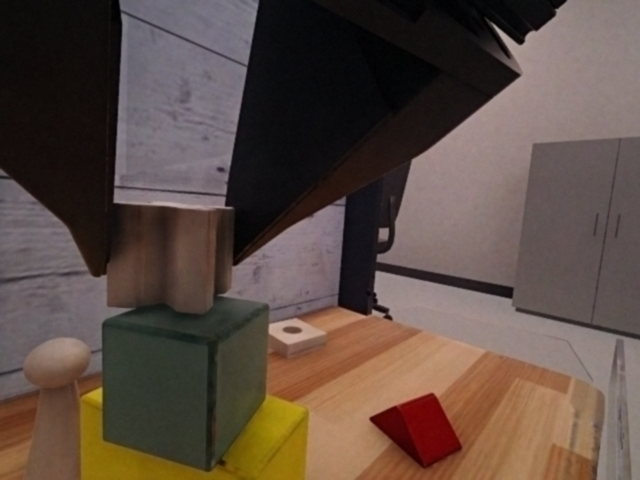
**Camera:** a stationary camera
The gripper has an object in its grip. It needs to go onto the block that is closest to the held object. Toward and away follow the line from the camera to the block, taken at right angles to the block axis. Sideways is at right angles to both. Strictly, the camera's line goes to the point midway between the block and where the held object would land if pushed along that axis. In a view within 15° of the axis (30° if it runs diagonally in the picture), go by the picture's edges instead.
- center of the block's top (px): [196, 309]
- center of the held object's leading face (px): [177, 296]
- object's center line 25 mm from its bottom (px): [179, 205]
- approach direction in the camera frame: [-0.07, 0.99, 0.10]
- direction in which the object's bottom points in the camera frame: [-0.08, 0.99, 0.13]

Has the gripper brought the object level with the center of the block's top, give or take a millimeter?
yes
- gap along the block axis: 0.09 cm
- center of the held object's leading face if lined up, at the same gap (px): [196, 305]
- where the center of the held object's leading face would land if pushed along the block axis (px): [176, 299]

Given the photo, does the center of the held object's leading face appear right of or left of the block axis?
left

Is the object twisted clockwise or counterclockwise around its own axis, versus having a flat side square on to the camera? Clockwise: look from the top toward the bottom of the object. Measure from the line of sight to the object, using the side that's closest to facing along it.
clockwise

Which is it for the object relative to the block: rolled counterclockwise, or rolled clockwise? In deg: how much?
counterclockwise, 14.6 degrees

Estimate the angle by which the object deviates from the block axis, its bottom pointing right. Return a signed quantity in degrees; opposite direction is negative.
0.1

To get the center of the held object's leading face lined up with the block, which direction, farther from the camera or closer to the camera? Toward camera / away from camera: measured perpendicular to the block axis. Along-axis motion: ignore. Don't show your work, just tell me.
closer

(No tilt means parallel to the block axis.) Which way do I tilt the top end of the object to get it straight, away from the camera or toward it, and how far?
Away from the camera, 1.6 degrees

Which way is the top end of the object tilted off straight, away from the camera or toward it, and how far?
Toward the camera, 1.6 degrees
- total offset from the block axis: 1.04 cm
